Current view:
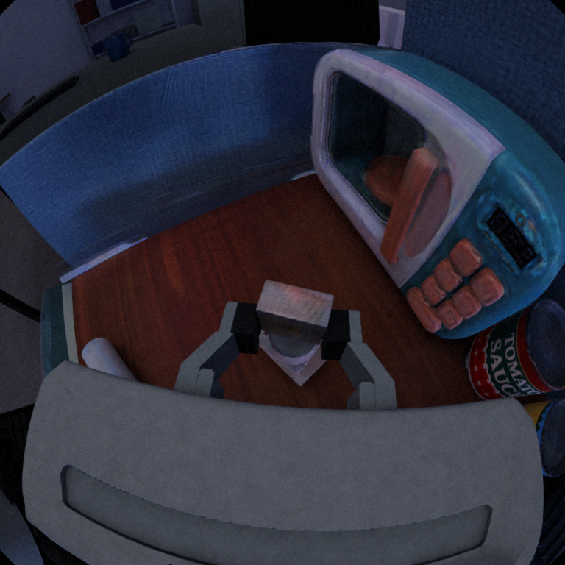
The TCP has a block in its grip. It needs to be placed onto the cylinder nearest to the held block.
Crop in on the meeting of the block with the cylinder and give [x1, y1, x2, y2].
[230, 260, 340, 370]
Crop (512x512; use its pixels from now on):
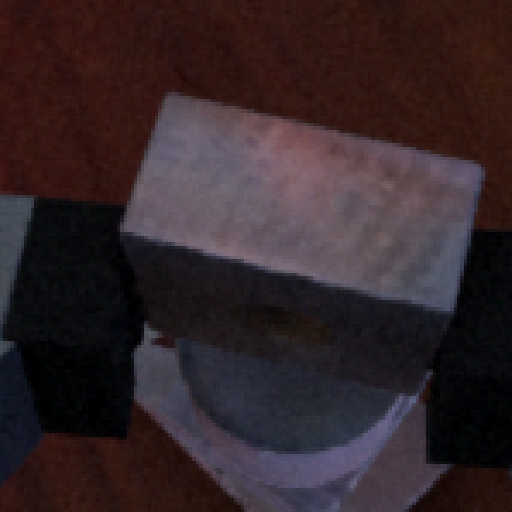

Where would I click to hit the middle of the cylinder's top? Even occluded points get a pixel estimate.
(296, 337)

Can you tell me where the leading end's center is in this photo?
(297, 303)

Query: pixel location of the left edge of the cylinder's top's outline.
(174, 338)

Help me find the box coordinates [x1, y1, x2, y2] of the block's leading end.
[146, 211, 445, 398]

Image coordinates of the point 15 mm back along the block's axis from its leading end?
(300, 254)

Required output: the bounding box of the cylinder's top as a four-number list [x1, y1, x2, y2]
[175, 224, 418, 456]

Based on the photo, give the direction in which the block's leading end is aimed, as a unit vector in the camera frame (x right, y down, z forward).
[0.02, 0.46, 0.89]

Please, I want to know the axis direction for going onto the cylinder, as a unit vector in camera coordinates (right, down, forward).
[0.03, 0.42, 0.91]

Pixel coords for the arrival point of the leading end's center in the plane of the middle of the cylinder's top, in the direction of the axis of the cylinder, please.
(296, 341)

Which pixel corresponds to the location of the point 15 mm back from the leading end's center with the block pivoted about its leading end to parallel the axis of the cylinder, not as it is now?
(299, 260)

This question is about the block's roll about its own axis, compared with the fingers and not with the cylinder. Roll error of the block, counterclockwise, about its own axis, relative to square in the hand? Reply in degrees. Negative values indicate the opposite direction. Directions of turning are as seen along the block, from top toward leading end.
-10

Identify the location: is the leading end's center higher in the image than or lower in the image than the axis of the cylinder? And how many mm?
0.5 mm lower

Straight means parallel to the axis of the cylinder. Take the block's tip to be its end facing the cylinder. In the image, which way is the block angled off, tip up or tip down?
Tip down

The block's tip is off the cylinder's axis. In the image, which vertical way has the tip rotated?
Down

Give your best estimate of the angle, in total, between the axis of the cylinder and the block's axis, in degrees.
3
